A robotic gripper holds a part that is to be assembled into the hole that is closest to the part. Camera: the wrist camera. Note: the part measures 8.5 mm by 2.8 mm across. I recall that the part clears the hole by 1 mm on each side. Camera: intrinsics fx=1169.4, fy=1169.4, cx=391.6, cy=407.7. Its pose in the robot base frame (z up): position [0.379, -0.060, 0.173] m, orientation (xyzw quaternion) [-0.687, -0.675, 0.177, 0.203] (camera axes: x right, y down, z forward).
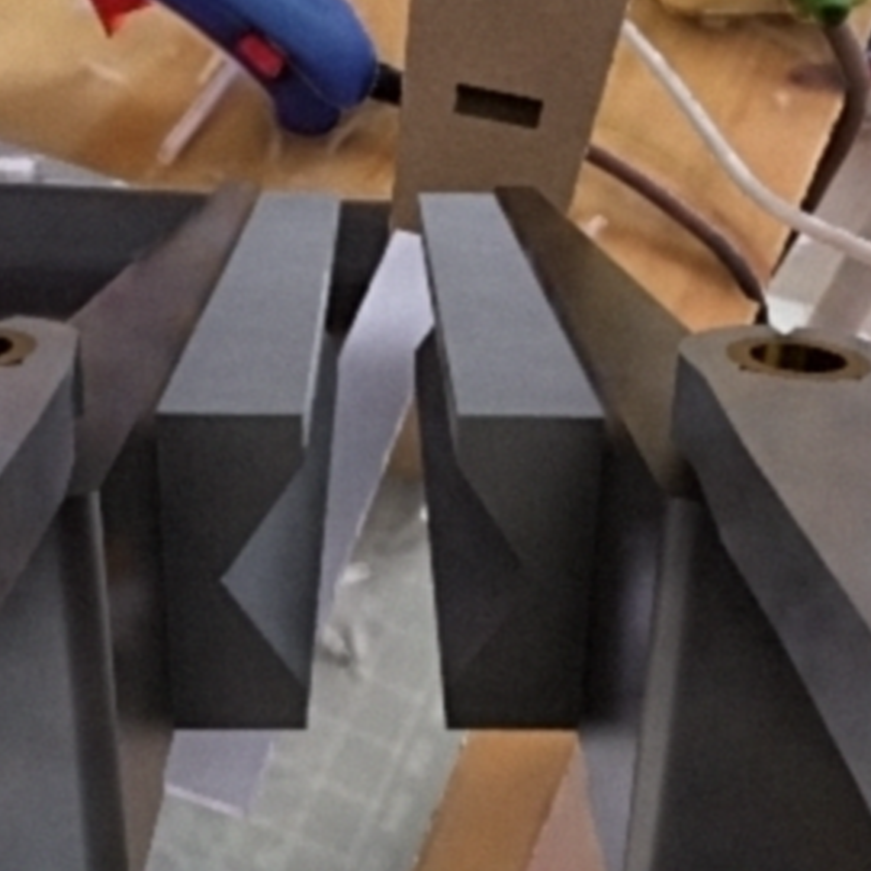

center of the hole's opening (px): (497, 106)
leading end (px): (430, 246)
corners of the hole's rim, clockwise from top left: (456, 82), (544, 100), (537, 129), (452, 112)
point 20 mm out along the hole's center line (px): (466, 231)
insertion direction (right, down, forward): [0.22, -0.83, 0.51]
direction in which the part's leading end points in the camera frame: [0.31, -0.77, 0.57]
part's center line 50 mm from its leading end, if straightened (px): (320, 659)
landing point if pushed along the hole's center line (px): (464, 118)
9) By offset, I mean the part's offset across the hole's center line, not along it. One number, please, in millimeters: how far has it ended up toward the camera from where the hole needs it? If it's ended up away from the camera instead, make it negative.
-3 mm
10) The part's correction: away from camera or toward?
Toward the camera.
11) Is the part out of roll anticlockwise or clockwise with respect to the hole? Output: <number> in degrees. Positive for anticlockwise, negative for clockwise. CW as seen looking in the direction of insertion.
2
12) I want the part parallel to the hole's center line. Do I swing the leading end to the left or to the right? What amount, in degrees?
left, 6°
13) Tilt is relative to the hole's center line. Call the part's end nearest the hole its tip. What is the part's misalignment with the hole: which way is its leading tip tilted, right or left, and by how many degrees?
Right, 6 degrees
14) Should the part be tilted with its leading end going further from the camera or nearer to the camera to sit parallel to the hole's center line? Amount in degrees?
nearer, 4°
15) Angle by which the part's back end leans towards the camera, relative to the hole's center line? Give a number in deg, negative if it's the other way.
4
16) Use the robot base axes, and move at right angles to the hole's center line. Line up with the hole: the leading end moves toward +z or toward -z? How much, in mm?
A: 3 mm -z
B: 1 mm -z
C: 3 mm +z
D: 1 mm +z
C
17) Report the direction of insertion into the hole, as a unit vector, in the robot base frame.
[-0.97, 0.24, 0.00]
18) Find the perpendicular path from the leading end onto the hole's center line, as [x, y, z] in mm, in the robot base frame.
[0.9, 3.7, 3.0]
